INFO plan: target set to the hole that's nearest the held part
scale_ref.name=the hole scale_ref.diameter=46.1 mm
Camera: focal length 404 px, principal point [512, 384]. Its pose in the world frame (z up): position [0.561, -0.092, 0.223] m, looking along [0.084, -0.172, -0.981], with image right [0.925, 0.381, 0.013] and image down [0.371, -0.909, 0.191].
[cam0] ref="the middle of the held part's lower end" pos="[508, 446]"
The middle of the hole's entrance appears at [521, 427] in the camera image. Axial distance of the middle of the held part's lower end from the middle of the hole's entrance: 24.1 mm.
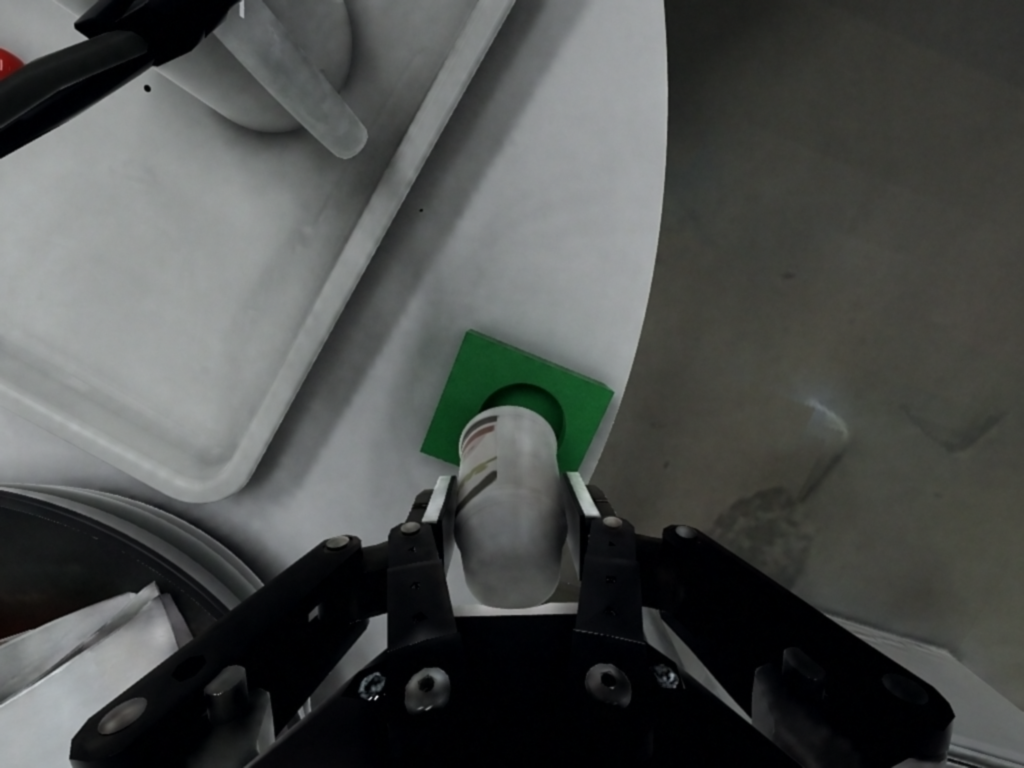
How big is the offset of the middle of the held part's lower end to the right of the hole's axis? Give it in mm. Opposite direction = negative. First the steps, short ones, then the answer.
Leading end at [508, 446], hole at [521, 427]
Gap along the axis ≈ 24.1 mm
Pushed straight in, it lands at [507, 430]
Its miss has a component of 13.3 px left
Scale that way ≈ 1.95 px/mm
Offset = 13.3 / 1.95 = 6.8 mm
So: -6.8
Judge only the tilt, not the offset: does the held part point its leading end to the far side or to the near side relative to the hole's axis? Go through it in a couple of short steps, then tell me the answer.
Leading end at [508, 446]
50 mm back along its center line: [510, 532]
If it were straight, that would be at [508, 498]
The difference has a component of 37.0 px to the far side
At about 2.72 px/mm, that's 37.0 / 2.72 = 13.6 mm
Its rear end leans asin(13.6 / 50) = 16° that way, so its leading end points to the near side
So: near side
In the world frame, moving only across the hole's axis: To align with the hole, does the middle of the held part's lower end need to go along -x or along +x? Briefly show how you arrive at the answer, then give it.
Move right ≈ 6.8 mm, along [0.90, 0.44, 0.00]
Move to the far side ≈ -1.3 mm, along [0.44, -0.90, 0.00]
x: 6.8 × 0.9 + -1.3 × 0.44 = 5.5 mm
So: +x
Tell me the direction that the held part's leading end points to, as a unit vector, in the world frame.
[-0.12, 0.24, -0.96]
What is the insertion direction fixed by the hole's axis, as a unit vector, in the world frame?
[0.00, 0.00, -1.00]
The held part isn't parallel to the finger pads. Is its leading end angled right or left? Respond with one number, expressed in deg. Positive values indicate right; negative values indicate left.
0
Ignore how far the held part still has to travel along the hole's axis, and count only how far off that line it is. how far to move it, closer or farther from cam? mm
closer, 1.3 mm
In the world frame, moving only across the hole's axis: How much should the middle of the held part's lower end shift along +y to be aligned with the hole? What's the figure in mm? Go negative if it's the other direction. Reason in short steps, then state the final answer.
Move right ≈ 6.8 mm, along [0.90, 0.44, 0.00]
Move to the far side ≈ -1.3 mm, along [0.44, -0.90, 0.00]
y: 6.8 × 0.44 + -1.3 × -0.9 = 4.2 mm
So: 4.2
